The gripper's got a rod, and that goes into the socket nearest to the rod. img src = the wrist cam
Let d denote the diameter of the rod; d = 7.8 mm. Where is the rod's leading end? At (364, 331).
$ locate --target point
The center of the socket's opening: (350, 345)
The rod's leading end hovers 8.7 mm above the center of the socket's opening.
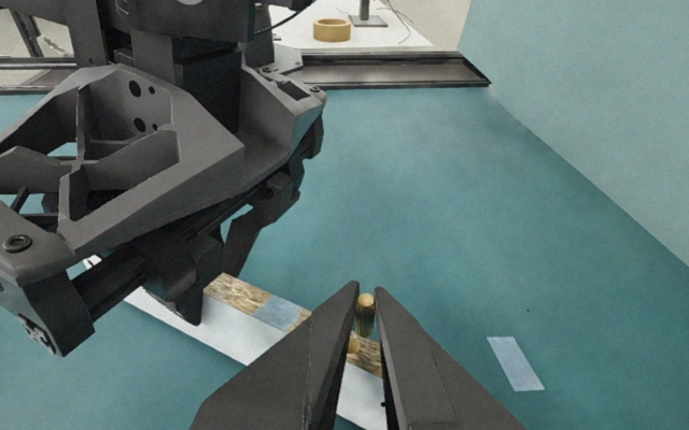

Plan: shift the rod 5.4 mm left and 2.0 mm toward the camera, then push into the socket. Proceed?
No. Tilt the rod's top 6° away from the camera, pivoting on its lower end. Then make that move, and slide it straight in.

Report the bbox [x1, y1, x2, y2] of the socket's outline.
[341, 338, 359, 354]

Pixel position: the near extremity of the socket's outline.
(349, 354)

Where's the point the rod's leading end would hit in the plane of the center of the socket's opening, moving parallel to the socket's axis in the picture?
(362, 343)

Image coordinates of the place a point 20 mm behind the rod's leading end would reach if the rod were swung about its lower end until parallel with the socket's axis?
(367, 301)
